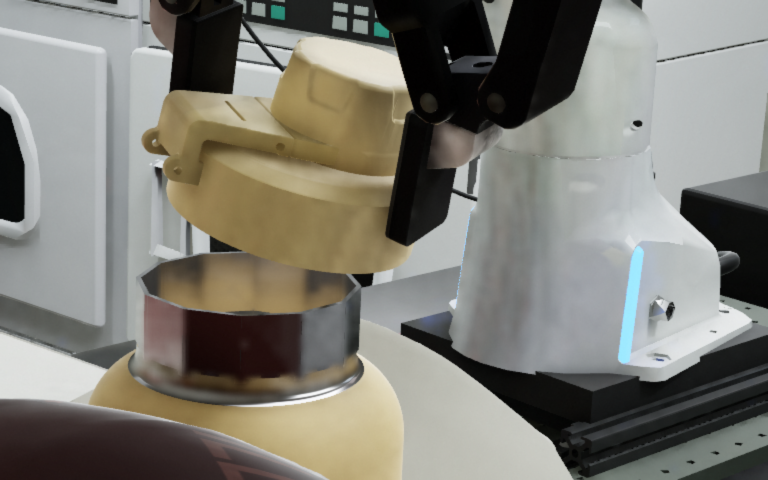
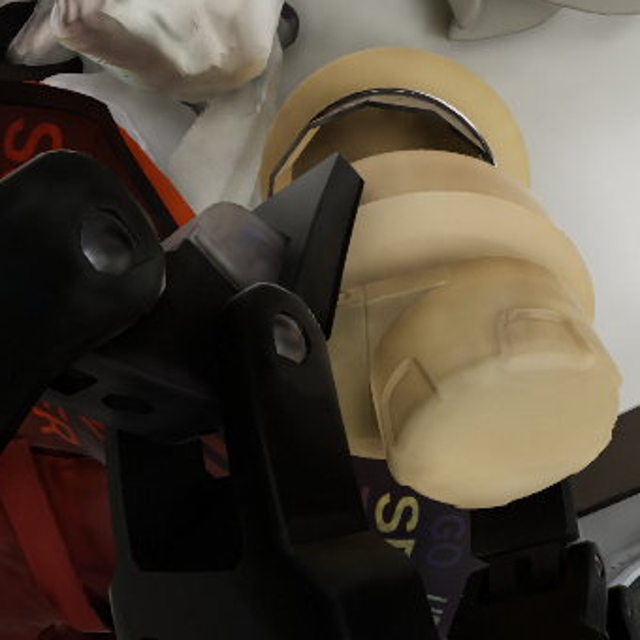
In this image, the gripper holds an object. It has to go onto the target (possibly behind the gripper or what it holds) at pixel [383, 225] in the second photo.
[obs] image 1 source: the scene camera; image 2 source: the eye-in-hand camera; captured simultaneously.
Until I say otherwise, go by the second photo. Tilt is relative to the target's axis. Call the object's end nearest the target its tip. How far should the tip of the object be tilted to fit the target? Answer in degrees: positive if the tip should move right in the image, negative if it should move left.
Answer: +11°
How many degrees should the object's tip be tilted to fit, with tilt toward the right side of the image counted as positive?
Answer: 11°
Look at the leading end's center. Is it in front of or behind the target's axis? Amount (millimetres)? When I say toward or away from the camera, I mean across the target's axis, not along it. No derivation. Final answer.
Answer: behind, 8 mm
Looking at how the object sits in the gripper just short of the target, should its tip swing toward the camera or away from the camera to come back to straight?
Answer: Its tip should swing 9° away from the camera.
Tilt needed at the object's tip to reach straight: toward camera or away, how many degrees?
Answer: Away, 9°
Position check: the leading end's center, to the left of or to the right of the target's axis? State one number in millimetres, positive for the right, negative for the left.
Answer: 9
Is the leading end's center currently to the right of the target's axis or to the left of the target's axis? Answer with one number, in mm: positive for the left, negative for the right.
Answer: -9
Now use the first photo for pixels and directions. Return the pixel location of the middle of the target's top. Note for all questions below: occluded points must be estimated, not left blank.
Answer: (249, 281)
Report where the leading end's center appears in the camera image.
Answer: (289, 218)
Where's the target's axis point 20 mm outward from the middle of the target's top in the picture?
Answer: (251, 212)
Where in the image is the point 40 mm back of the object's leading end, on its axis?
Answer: (327, 83)
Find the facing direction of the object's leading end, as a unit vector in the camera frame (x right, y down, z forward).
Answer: [-0.27, 0.90, 0.35]
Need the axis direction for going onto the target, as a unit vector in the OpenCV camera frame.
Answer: [-0.04, 0.96, 0.26]
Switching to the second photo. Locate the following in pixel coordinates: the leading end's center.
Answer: (411, 295)
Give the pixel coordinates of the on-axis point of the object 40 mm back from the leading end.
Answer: (445, 435)
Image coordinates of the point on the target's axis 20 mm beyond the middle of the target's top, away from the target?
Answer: (376, 254)
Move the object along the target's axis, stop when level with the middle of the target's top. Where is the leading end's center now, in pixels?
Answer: (414, 261)
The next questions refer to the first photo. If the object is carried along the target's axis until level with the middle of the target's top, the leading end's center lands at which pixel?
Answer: (287, 289)
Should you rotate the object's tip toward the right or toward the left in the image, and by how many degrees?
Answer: Toward the right, 13°
